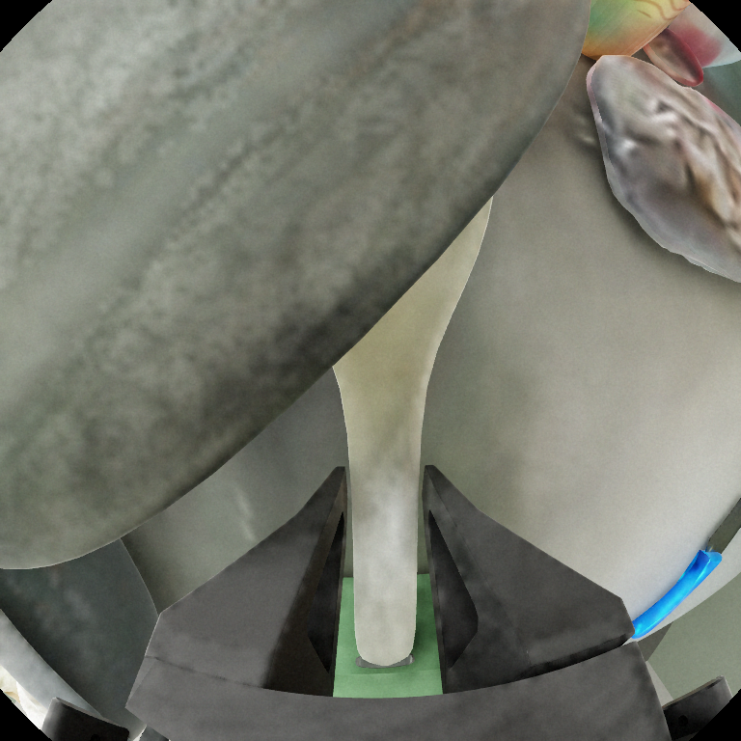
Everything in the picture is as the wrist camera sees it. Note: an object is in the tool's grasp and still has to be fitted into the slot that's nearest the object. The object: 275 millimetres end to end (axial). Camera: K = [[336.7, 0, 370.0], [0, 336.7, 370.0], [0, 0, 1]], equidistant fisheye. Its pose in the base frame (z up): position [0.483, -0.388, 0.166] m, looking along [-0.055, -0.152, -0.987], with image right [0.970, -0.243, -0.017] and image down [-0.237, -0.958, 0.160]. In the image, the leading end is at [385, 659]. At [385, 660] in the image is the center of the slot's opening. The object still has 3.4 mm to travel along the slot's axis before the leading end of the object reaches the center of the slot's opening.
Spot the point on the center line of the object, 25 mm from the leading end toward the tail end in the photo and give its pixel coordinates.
[385, 631]
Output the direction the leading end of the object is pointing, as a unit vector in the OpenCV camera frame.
[0.02, 0.99, 0.15]
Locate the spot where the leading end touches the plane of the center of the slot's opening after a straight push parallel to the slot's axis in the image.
[385, 662]
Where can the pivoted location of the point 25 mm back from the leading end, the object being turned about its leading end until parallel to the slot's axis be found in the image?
[385, 632]
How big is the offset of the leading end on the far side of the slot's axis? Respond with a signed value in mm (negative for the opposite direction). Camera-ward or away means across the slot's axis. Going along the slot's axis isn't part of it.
-2
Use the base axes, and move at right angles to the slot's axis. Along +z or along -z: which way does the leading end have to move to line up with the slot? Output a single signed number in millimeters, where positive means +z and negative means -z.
-2
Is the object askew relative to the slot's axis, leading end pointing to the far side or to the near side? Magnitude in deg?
1 degree to the near side
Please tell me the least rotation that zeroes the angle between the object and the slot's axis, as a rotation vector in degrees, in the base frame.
[1, 0, 0]
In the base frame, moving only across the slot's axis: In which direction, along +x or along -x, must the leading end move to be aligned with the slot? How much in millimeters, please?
0 mm
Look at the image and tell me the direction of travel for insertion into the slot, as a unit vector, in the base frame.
[-0.22, -0.98, 0.00]
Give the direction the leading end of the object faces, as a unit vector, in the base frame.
[-0.22, -0.98, 0.01]
